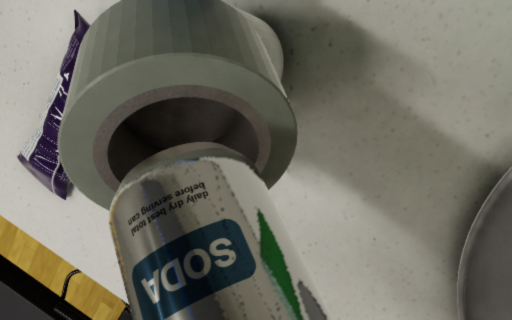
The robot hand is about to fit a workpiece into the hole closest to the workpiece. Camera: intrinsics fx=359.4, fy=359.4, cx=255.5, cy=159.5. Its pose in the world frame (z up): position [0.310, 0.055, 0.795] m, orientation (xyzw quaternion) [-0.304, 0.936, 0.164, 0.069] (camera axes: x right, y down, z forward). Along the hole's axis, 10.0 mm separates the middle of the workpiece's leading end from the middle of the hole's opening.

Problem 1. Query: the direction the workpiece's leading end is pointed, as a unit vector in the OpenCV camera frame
[-0.41, -0.80, 0.44]
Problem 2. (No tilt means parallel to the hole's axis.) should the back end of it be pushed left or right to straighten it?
left
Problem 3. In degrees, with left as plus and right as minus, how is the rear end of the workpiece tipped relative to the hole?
-14°
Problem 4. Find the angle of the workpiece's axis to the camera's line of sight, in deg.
62 degrees
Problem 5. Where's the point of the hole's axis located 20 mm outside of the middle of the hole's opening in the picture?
(191, 196)
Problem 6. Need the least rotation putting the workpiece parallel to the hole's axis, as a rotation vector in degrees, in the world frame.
[4, 18, -1]
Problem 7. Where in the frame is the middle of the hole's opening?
(186, 157)
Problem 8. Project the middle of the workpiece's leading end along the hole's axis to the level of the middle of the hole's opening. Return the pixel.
(178, 159)
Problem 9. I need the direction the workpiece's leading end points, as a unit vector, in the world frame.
[0.81, -0.23, -0.53]
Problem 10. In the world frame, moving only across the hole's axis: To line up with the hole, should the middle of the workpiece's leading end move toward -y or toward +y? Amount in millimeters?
-y, 2.5 mm
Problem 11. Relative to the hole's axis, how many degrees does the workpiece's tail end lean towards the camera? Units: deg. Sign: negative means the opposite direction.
-12
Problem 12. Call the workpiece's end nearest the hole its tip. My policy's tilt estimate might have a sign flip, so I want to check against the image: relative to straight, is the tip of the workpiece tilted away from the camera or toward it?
The tip is tilted toward the camera.
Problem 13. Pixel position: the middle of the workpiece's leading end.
(179, 178)
